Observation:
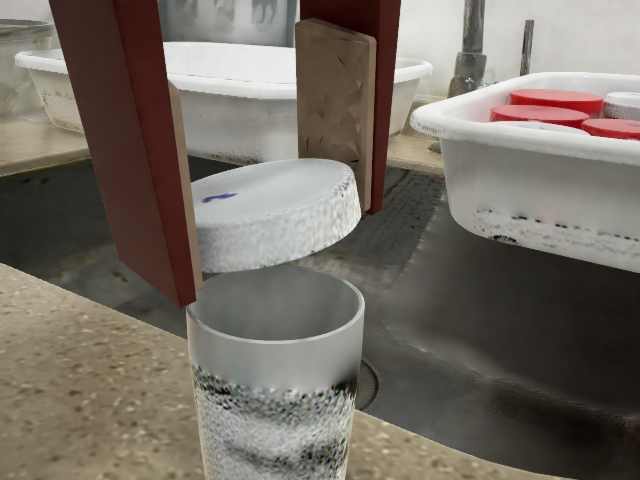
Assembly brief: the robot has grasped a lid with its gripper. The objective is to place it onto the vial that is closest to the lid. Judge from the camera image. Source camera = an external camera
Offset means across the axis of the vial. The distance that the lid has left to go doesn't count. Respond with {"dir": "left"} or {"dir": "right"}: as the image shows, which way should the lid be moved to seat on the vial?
{"dir": "right"}
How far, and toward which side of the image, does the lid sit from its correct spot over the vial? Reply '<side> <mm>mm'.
left 2.8mm
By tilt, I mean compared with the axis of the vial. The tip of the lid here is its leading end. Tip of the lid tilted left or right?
Right
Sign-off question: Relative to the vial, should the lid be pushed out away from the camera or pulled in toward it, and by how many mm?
In toward the camera, 3.1 mm
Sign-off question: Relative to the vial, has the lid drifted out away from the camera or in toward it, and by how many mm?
Out away from the camera, 3.1 mm
